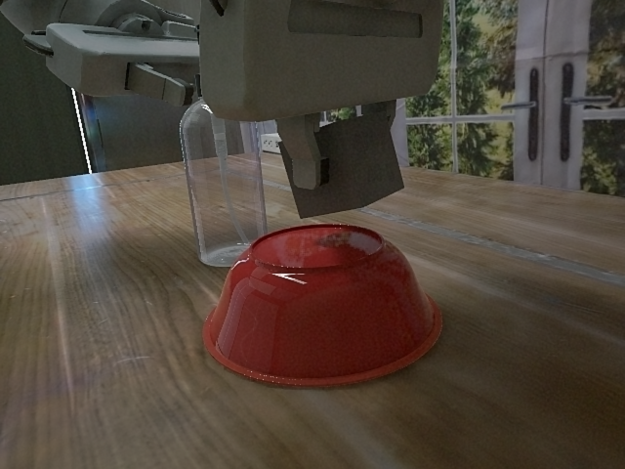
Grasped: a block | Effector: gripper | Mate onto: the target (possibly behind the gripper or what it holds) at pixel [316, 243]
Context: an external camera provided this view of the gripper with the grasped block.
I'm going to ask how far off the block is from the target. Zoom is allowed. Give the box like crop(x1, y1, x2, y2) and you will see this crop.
crop(220, 20, 520, 320)
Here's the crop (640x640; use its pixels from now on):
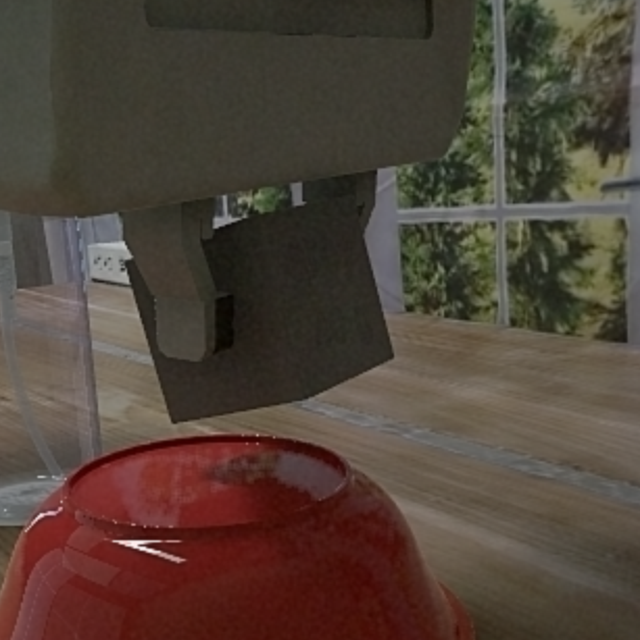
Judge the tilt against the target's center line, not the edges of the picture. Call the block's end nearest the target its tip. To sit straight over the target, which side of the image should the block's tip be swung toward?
Left
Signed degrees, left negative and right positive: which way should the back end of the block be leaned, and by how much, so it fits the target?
+13°
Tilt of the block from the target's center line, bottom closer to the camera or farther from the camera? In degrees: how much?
8° closer
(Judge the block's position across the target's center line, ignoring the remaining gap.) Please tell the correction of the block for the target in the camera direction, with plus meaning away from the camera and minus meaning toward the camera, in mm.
-13.5 mm
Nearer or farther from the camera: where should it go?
nearer
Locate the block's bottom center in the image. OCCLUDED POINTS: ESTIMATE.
[283, 391]
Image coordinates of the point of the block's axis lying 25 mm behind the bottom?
[263, 315]
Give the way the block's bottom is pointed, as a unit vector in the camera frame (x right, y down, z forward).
[0.28, 0.95, 0.15]
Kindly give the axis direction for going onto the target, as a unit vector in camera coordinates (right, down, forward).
[0.07, 0.95, 0.30]
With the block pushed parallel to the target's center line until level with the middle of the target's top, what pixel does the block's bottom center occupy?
[286, 459]
